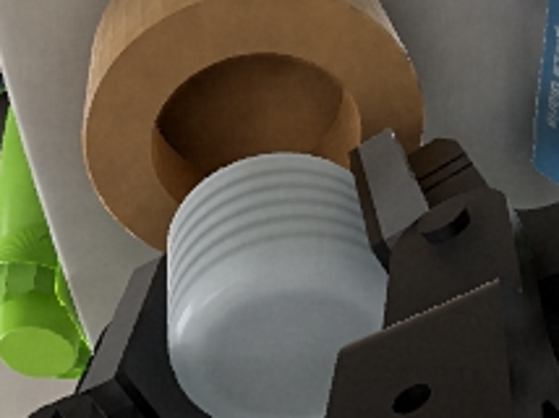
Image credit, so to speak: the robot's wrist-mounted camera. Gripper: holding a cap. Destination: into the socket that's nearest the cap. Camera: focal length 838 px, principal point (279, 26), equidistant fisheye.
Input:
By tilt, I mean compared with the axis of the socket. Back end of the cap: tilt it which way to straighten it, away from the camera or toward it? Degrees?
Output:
Away from the camera, 6.6°
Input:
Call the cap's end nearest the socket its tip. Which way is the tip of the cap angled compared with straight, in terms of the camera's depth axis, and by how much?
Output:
Away from the camera, 6.6°
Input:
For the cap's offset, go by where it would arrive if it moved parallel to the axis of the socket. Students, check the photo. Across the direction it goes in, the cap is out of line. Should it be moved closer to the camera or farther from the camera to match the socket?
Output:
Closer
